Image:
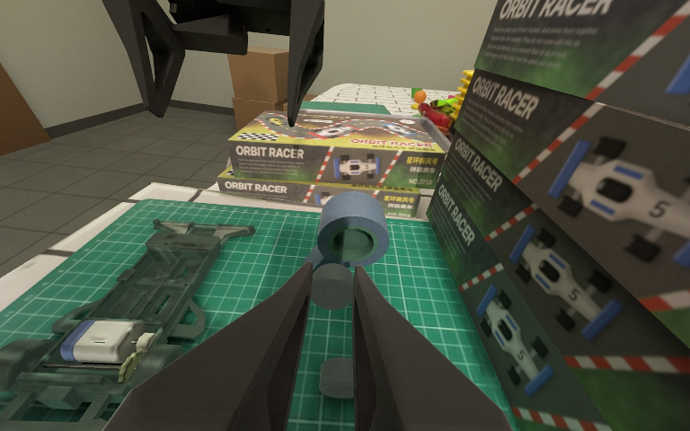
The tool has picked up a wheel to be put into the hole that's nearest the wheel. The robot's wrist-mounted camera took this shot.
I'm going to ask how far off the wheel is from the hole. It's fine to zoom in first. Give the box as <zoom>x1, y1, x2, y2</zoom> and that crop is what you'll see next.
<zoom>280, 180, 410, 310</zoom>
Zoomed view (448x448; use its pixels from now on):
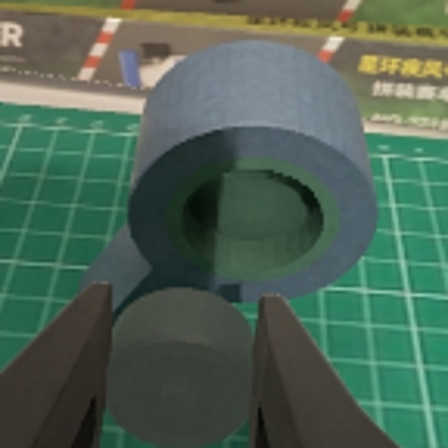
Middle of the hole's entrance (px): [252, 222]
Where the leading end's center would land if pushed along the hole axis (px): [191, 230]
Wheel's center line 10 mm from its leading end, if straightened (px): [179, 401]

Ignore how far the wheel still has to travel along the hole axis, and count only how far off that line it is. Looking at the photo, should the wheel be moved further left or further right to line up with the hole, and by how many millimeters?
Further right, 10 mm

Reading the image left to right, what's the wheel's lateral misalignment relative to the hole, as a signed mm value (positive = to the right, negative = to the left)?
-10 mm
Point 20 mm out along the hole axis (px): [253, 316]

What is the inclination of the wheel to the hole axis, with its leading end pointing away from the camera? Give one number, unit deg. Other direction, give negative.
11

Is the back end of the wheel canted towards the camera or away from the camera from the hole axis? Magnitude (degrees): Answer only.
Towards, 11°
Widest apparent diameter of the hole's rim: 142 px
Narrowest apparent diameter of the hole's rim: 101 px
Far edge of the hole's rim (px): [249, 271]
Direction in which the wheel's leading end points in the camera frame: [0.01, -0.44, 0.90]

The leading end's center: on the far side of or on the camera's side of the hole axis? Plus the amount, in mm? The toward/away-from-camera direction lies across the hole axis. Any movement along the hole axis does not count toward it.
Far side, 2 mm
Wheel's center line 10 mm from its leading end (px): [179, 391]
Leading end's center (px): [183, 342]
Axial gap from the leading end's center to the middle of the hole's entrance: 24 mm
